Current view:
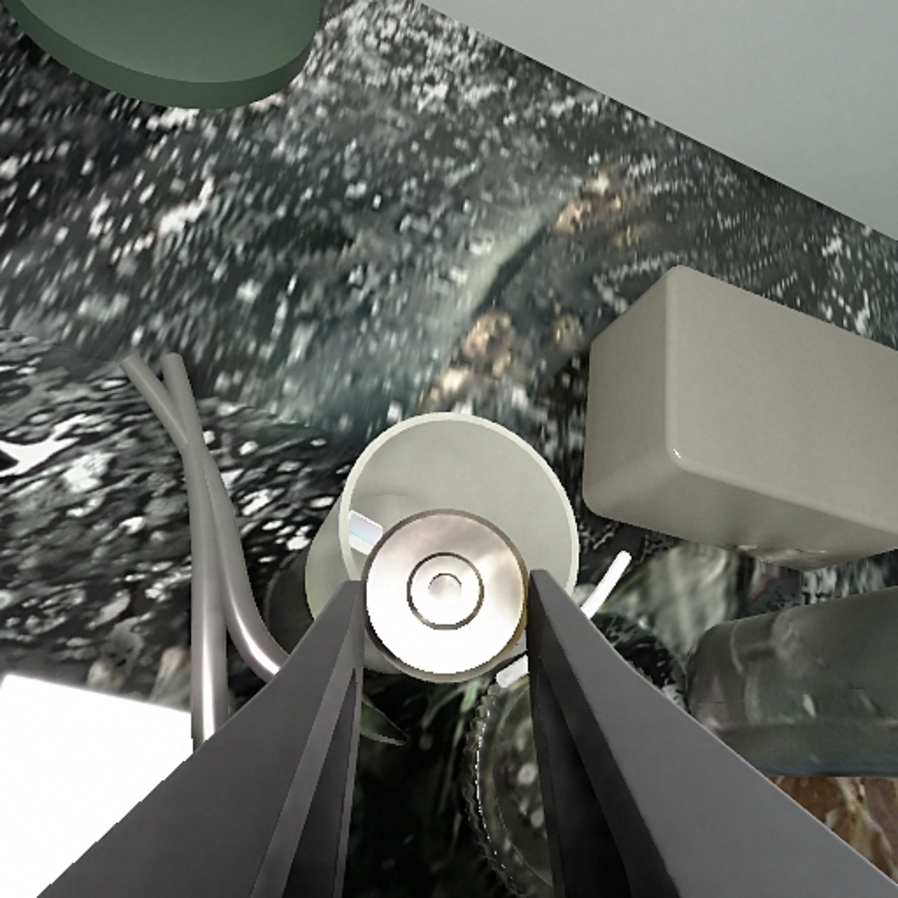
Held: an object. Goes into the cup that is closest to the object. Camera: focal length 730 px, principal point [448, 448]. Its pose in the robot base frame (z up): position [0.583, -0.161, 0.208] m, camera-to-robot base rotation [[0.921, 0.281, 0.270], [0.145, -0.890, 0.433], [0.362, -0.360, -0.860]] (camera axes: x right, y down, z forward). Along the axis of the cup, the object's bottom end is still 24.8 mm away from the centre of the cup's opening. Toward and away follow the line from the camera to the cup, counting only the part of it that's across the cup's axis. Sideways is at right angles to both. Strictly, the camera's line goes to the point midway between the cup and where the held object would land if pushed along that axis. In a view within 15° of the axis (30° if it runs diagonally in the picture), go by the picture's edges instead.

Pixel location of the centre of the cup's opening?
[466, 530]

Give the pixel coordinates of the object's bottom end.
[444, 595]

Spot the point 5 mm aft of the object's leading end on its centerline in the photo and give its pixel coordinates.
[445, 591]

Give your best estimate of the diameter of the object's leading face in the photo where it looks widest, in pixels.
169

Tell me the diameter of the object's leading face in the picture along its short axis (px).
166

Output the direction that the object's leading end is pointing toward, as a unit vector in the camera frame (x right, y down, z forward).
[-0.02, 0.34, 0.94]

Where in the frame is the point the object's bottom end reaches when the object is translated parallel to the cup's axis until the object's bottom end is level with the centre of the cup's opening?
[403, 617]

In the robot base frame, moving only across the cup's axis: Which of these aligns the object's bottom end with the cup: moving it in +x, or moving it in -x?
+x

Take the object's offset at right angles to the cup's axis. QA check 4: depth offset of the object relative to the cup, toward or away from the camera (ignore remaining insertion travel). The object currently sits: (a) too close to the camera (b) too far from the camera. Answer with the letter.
a

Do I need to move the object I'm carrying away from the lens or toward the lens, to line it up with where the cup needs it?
I need to move it away from the lens.

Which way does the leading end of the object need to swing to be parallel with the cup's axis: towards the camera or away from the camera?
towards

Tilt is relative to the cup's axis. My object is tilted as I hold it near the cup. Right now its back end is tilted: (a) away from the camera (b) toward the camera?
b

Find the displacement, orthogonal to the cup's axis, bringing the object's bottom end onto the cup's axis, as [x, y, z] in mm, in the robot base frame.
[11.3, 22.7, 0.0]

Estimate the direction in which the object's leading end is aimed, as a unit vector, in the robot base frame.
[0.33, 0.11, -0.94]

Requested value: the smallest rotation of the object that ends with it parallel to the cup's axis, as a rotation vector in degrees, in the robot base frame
[-6, 19, 0]
